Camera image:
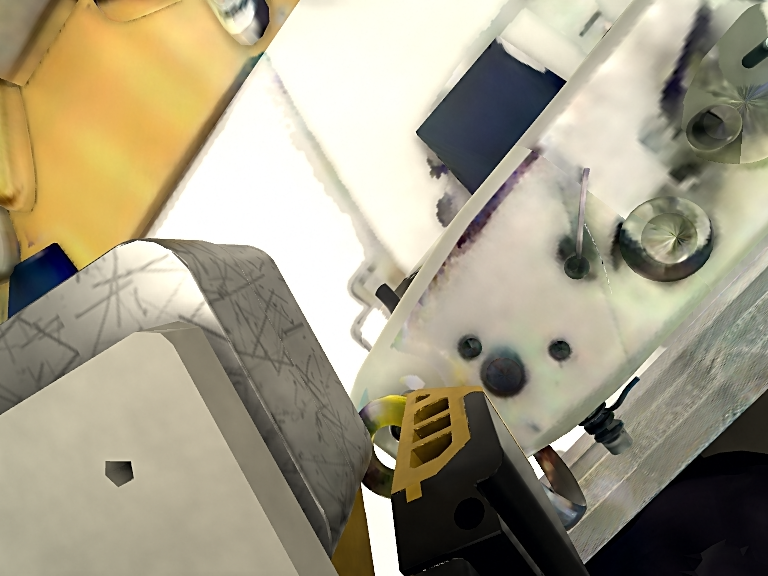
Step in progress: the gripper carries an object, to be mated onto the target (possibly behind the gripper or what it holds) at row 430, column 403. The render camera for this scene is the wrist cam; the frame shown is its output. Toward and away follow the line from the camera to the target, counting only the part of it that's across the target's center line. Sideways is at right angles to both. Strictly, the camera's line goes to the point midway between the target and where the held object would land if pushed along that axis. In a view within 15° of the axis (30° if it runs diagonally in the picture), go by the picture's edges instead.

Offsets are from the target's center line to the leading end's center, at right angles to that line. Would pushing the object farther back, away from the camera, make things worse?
Yes

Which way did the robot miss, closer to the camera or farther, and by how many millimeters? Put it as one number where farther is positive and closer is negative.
+2.5 mm

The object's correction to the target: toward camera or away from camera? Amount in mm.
Toward camera, 2.5 mm.
